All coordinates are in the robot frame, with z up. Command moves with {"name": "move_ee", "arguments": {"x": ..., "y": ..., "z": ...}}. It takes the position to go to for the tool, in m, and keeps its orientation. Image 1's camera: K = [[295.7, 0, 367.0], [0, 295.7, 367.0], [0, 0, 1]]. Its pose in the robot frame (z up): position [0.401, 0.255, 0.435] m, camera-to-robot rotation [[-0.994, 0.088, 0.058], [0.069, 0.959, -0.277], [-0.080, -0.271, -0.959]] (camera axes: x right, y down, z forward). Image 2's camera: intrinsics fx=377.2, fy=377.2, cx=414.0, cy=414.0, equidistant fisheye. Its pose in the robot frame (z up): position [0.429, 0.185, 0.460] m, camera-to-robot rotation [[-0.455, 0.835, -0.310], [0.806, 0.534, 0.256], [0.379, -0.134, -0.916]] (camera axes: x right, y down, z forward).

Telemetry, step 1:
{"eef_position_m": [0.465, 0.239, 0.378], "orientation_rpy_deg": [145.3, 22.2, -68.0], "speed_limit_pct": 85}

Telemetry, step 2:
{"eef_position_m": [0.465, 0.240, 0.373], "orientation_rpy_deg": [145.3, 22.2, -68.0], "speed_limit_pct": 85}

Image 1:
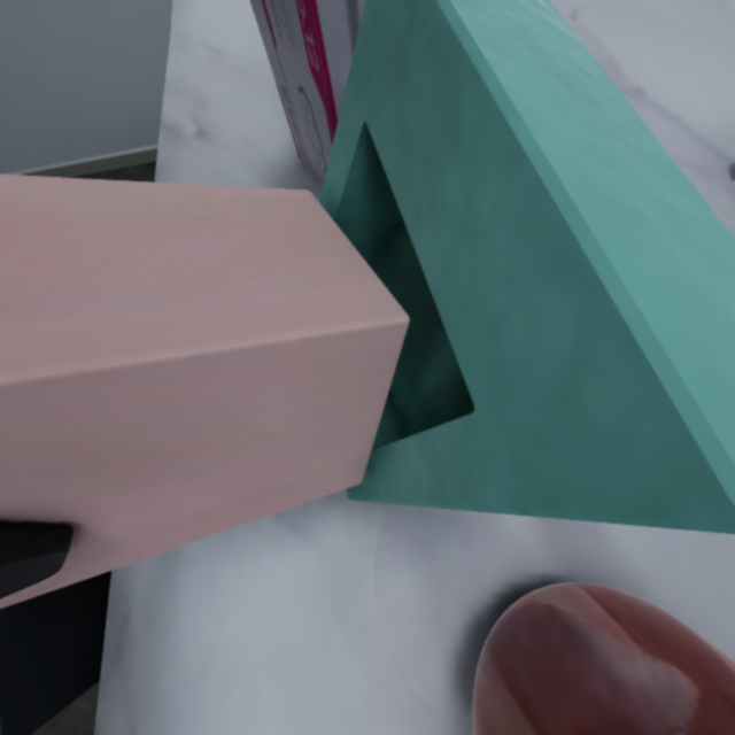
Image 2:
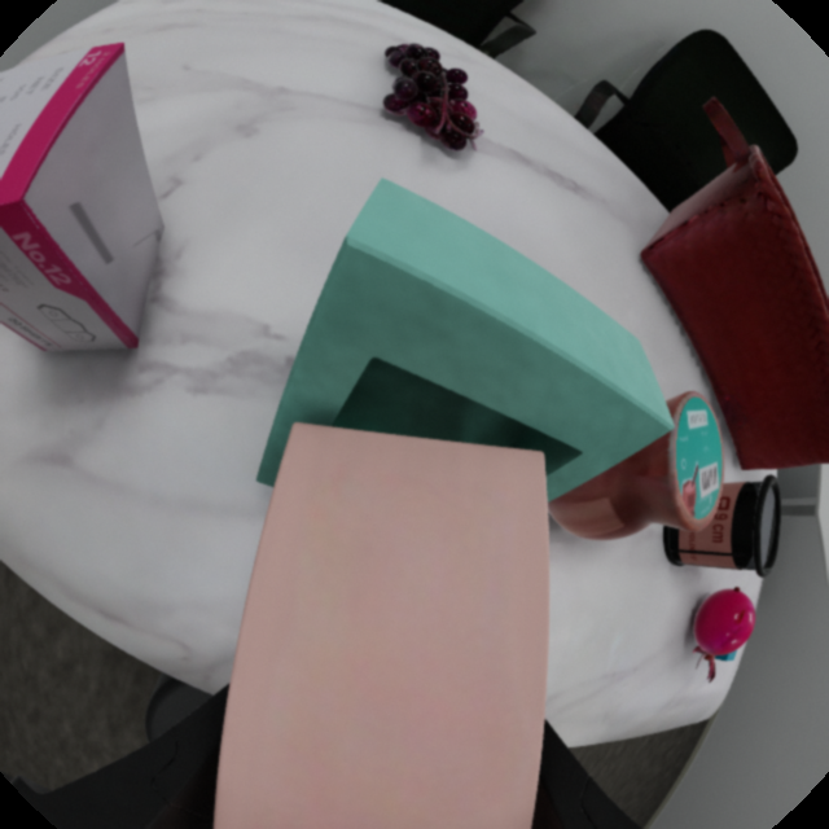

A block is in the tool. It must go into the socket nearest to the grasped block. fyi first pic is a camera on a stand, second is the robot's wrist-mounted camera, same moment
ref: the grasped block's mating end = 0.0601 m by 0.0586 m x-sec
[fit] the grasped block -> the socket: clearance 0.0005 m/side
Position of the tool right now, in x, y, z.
[0.465, 0.240, 0.373]

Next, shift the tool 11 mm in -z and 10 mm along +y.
{"name": "move_ee", "arguments": {"x": 0.465, "y": 0.250, "z": 0.362}}

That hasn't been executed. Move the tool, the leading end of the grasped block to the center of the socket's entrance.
{"name": "move_ee", "arguments": {"x": 0.458, "y": 0.239, "z": 0.380}}
